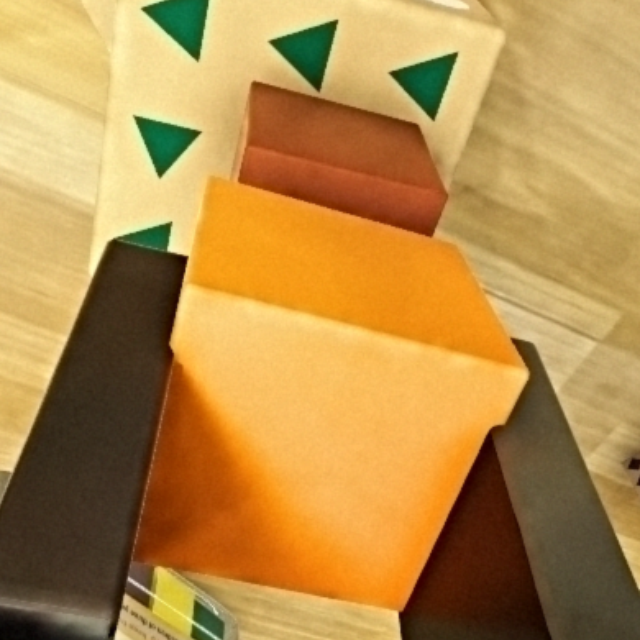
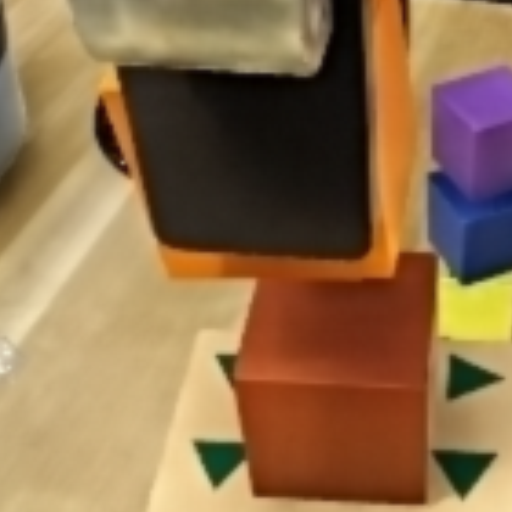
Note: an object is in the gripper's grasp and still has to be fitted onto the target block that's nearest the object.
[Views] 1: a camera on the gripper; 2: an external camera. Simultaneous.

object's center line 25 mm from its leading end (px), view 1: (311, 470)

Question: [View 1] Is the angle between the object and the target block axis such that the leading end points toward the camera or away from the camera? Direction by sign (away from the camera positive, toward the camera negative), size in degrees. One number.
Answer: 6
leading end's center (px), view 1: (299, 323)
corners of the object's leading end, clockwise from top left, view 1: (207, 172), (459, 243), (373, 445), (153, 395)
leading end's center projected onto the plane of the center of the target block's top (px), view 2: (313, 333)
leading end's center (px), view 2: (300, 205)
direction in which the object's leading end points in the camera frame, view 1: [-0.04, -0.52, 0.85]
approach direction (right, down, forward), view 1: [-0.03, -0.60, 0.80]
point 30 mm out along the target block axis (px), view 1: (337, 405)
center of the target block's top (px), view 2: (340, 310)
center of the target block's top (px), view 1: (322, 259)
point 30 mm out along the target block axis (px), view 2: (327, 123)
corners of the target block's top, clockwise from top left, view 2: (264, 242), (439, 250), (427, 387), (229, 377)
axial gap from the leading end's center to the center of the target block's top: 21.4 mm
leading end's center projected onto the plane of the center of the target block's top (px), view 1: (295, 230)
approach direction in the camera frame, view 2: [-0.02, 0.72, 0.69]

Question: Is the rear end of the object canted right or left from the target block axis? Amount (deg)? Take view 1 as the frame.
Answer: right, 1°

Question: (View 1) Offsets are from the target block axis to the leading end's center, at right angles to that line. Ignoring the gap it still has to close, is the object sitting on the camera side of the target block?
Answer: Yes

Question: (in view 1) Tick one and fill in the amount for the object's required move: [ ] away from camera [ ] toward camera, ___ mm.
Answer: Away from camera, 4.3 mm

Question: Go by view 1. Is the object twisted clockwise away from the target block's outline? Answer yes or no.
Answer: Yes

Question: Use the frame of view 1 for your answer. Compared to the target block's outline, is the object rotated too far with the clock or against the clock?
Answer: with

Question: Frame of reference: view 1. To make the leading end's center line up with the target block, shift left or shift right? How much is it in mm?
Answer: right, 3.2 mm

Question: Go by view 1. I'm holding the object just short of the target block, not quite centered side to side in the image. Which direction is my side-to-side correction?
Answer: Rightward.

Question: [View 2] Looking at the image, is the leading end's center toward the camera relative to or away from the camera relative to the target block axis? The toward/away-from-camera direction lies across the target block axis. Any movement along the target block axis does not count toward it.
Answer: toward
